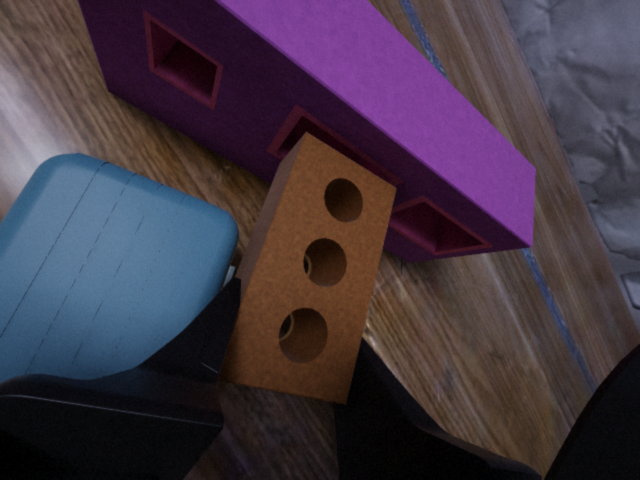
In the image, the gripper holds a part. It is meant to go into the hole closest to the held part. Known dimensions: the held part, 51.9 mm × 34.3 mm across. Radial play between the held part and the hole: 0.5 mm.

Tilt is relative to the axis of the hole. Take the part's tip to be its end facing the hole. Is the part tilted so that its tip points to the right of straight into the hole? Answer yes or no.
no

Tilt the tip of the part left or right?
Right

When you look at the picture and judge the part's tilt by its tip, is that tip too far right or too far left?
The tip is too far left.

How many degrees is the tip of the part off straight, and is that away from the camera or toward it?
3°, toward the camera

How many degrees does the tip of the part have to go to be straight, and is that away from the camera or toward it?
3°, away from the camera

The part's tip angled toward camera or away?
toward

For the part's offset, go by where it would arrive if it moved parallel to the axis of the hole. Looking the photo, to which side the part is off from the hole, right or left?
Right
